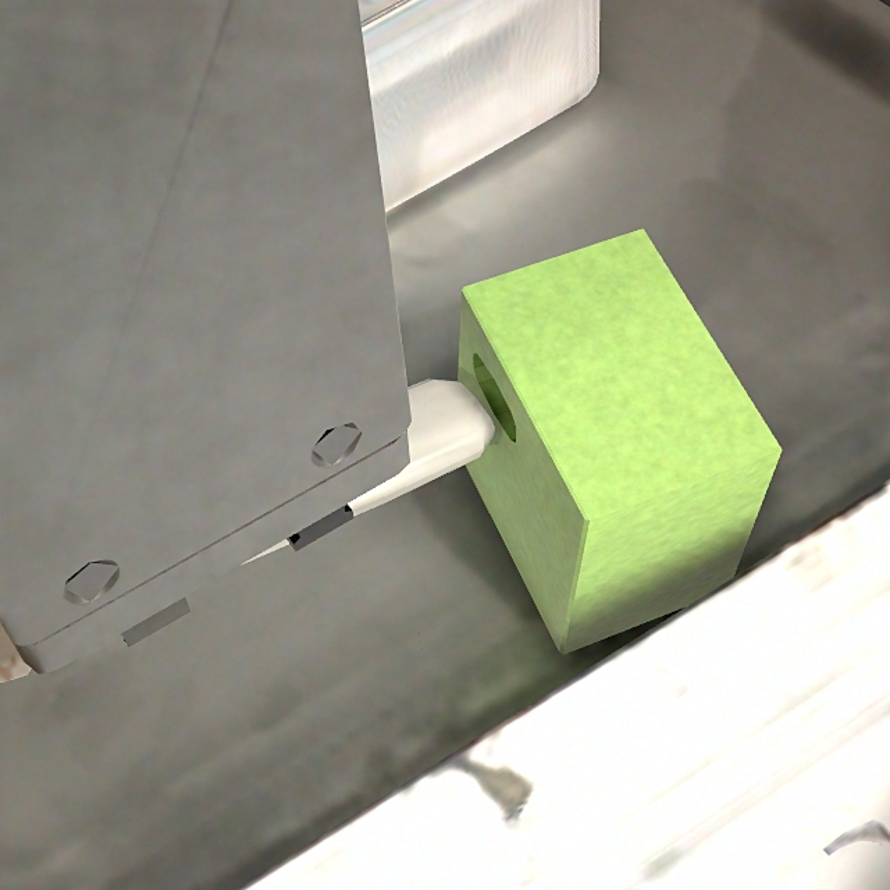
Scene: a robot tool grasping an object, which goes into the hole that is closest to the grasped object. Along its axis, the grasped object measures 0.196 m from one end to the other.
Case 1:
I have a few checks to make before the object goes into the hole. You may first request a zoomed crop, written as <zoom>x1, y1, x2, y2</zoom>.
<zoom>340, 300, 550, 510</zoom>
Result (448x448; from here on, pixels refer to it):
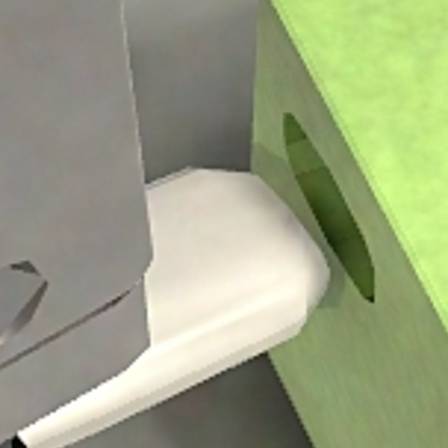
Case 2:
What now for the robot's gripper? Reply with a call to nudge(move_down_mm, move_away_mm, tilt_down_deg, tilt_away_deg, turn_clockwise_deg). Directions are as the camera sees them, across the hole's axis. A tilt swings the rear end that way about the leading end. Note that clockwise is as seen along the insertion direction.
nudge(-0.8, -1.8, -4, 9, 0)
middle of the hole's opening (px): [328, 206]
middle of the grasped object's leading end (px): [297, 226]
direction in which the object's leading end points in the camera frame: [0.85, -0.37, 0.37]
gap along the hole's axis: 0.0030 m
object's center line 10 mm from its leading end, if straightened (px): [198, 260]
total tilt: 10.1°
